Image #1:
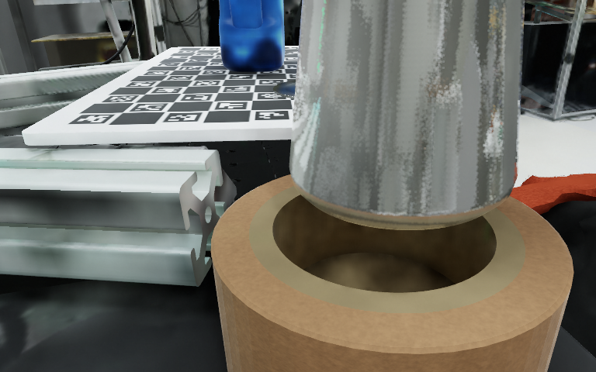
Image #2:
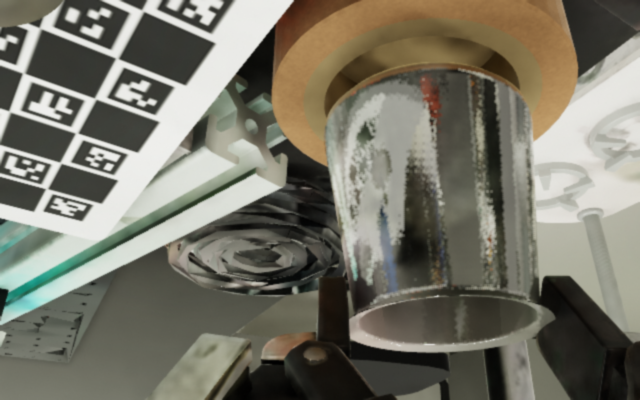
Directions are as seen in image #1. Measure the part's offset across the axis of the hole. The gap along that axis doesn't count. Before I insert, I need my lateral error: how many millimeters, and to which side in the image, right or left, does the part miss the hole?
4 mm, right
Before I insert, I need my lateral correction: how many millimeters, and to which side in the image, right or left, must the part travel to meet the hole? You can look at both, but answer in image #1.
4 mm, left
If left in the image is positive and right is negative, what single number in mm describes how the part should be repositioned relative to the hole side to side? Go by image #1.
+4 mm
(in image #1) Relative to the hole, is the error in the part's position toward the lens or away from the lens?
Away from the lens
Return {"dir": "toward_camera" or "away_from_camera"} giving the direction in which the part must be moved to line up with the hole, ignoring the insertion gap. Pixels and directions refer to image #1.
{"dir": "toward_camera"}
